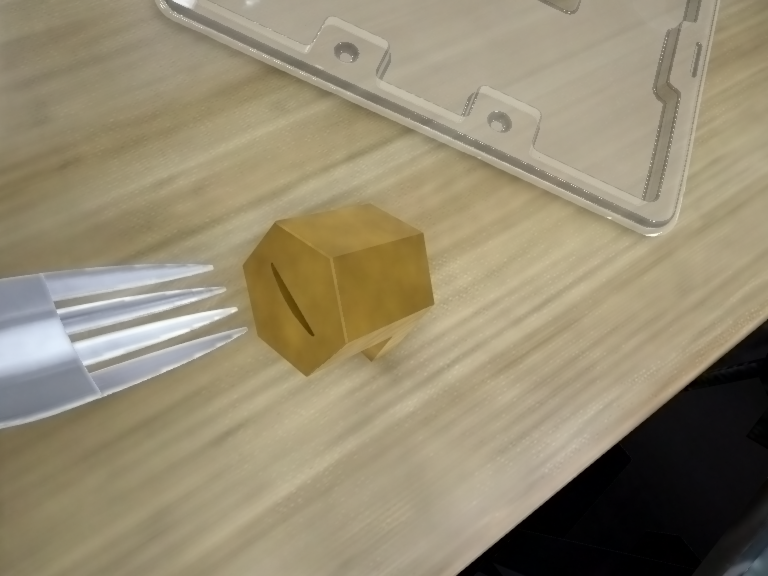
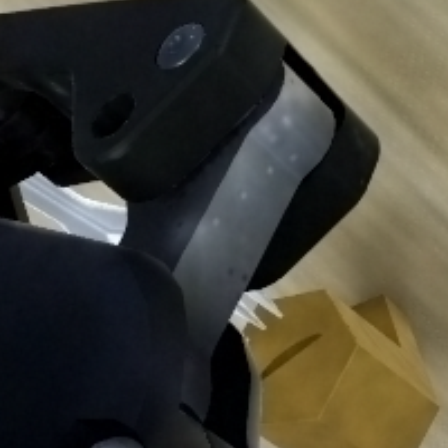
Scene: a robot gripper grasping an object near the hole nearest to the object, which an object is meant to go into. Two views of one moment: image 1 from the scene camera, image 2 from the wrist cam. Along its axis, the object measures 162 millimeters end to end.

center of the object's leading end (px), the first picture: (231, 298)
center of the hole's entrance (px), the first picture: (290, 301)
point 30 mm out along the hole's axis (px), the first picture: (188, 334)
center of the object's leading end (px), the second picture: (256, 336)
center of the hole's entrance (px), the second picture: (285, 356)
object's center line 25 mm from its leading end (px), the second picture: (196, 294)
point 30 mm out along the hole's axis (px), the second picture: (215, 305)
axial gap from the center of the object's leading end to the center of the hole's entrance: 20 mm
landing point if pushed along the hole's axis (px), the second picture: (304, 370)
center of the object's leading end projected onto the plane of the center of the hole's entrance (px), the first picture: (297, 278)
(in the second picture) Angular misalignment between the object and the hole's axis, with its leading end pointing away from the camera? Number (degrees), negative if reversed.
3.7
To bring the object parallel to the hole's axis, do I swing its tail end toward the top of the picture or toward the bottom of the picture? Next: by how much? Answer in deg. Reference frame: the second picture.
0.9° up
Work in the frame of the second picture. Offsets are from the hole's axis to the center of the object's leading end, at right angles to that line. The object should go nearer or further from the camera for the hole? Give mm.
Further, 8 mm.
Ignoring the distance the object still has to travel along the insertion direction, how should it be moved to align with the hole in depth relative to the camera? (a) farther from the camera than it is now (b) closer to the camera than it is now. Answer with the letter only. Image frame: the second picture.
a
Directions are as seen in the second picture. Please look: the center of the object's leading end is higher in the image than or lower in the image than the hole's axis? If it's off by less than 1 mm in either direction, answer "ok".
ok
